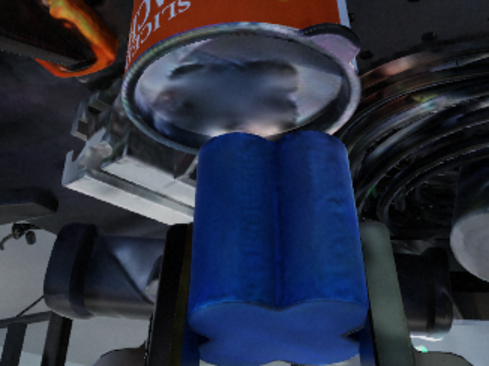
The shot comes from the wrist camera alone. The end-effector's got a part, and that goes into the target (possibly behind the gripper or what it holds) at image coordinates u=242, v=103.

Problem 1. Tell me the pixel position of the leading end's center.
(272, 174)
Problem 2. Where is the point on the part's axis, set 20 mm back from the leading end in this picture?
(275, 247)
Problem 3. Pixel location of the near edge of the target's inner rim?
(238, 35)
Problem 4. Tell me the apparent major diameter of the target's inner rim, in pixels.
213
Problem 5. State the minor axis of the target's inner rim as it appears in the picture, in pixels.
117
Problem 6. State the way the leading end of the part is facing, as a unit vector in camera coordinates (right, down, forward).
[-0.02, -0.69, 0.72]
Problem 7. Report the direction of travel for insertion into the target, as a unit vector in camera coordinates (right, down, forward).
[-0.03, -0.79, 0.62]
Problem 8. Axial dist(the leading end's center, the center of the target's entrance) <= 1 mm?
No
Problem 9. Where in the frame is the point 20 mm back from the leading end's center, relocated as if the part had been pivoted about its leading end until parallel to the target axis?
(275, 252)
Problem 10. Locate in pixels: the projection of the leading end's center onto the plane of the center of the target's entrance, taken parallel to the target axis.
(269, 111)
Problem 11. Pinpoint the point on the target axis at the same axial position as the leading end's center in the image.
(242, 167)
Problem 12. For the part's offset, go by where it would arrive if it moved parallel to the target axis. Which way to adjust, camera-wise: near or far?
Near.
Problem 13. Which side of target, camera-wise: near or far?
Far.
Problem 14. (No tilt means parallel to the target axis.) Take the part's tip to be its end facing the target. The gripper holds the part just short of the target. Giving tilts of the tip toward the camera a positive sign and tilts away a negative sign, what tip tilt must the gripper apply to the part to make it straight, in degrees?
+8°
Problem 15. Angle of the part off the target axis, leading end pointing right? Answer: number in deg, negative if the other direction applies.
0
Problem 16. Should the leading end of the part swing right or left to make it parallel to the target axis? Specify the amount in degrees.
0°
